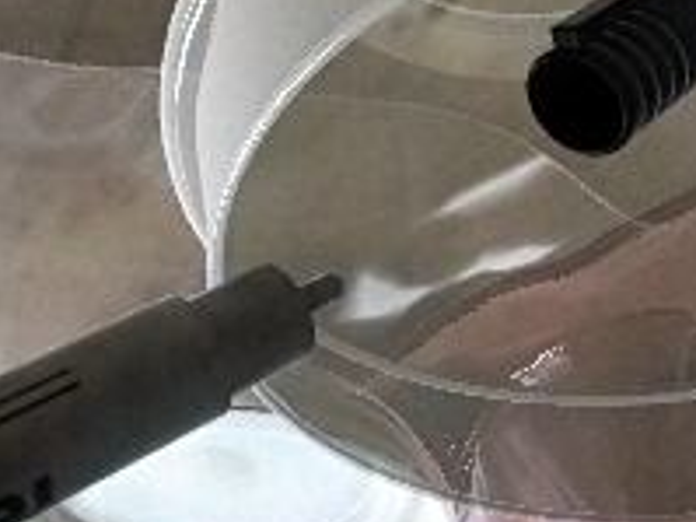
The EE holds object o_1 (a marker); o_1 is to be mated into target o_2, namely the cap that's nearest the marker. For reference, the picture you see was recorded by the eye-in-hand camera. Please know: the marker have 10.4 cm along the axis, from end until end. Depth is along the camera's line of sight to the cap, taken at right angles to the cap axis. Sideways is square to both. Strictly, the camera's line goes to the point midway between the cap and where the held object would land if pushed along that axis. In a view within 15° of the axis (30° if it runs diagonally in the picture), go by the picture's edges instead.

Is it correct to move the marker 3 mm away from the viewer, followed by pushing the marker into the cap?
Not yet. That move goes the wrong way. Tilt the marker's back end 8 degrees toward the bottom of the picture and 3 degrees toward the viewer, pivoting on its leading end. Move the marker 3 mm toward the viewer. Then push it straight in.
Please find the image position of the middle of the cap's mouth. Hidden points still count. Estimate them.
[575, 104]
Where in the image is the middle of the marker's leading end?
[342, 281]
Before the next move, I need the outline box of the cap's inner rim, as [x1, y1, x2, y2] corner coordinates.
[530, 57, 623, 151]
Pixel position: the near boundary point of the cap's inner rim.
[608, 80]
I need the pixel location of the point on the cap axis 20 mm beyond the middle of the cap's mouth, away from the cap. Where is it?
[462, 188]
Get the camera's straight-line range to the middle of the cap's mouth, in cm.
14.6 cm
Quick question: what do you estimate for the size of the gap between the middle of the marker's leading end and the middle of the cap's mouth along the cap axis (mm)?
36
